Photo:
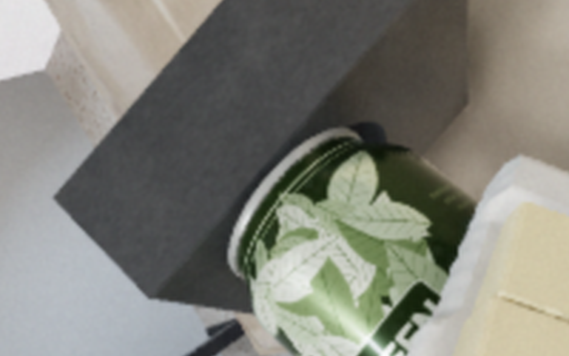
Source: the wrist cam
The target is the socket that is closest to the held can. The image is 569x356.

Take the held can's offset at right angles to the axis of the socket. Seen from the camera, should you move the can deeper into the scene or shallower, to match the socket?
Deeper

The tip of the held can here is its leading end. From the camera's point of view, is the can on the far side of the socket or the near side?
The near side

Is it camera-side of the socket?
Yes.
